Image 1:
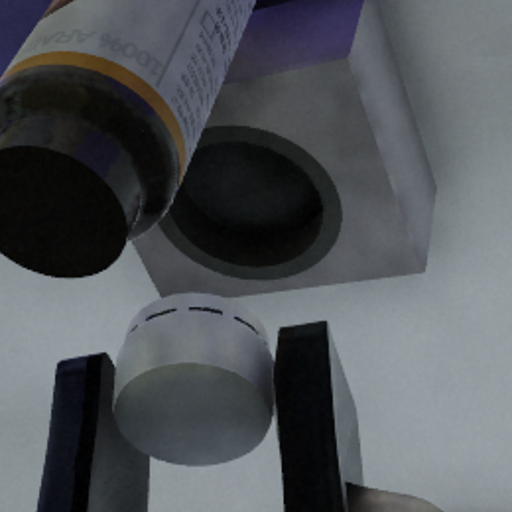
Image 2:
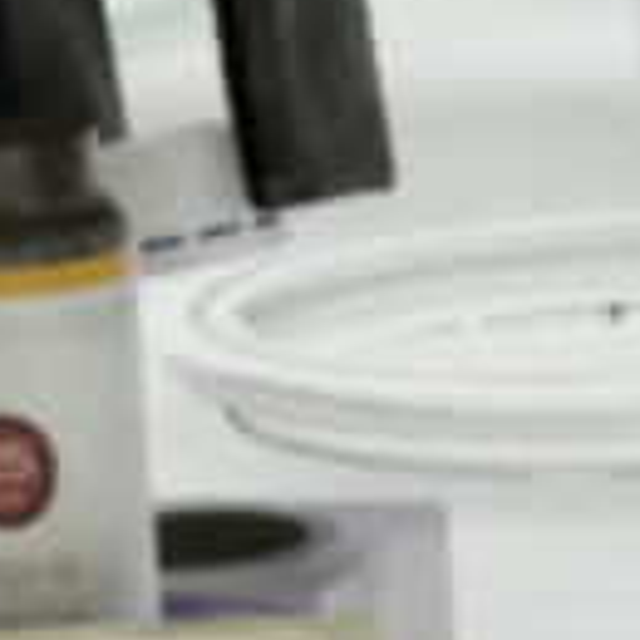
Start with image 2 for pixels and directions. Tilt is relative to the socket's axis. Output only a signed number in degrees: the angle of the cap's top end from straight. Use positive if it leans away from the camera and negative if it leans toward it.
7
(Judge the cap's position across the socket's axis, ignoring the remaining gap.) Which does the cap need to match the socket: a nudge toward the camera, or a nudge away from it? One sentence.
It needs a nudge toward the camera.
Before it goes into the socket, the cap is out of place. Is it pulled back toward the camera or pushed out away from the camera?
Pushed out
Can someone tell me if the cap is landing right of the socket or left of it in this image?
It's landing right of it.
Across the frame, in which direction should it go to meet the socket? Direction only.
left
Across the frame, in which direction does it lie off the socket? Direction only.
right
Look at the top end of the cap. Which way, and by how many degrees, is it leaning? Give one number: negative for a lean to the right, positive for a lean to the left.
+8°
